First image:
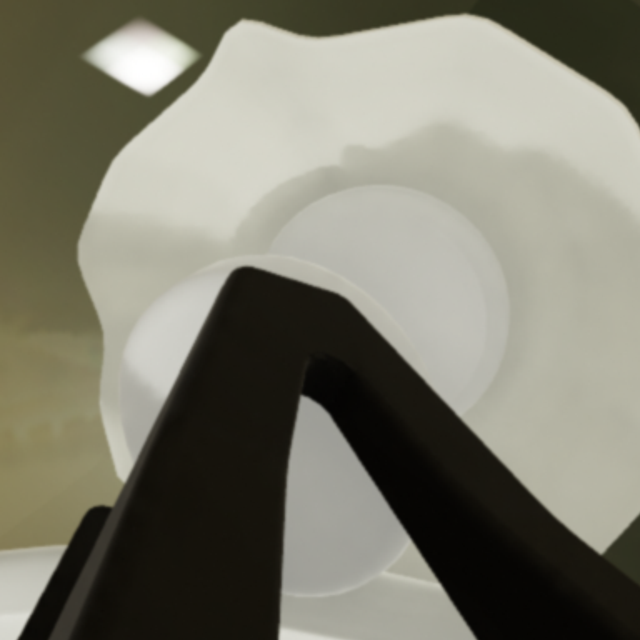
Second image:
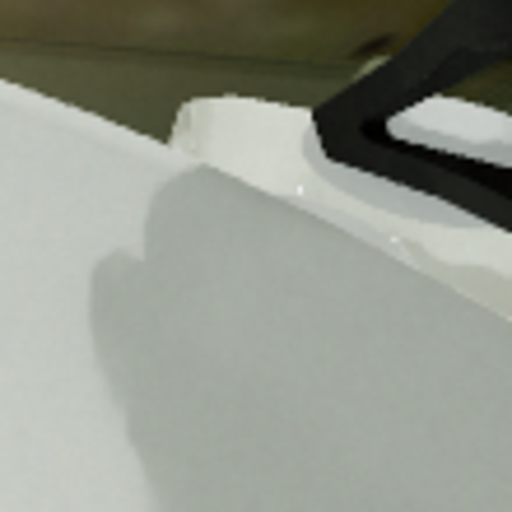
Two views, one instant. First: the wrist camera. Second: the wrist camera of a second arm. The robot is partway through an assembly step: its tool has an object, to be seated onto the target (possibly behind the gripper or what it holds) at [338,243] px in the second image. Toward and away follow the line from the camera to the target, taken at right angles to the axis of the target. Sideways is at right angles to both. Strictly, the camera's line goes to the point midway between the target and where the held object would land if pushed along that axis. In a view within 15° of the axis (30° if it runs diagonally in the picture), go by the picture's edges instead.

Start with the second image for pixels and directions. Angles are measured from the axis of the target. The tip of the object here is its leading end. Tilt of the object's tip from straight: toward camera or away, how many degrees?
Away, 12°
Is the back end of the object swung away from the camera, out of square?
No
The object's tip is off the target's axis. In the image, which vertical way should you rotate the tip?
Up
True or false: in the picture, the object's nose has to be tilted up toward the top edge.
True
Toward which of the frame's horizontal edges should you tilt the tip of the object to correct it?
Toward the top edge
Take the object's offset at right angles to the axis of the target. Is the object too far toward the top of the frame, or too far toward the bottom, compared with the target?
Too far toward the top
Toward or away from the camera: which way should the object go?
Away from the camera
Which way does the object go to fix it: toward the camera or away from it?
Away from the camera, 6.5 mm.
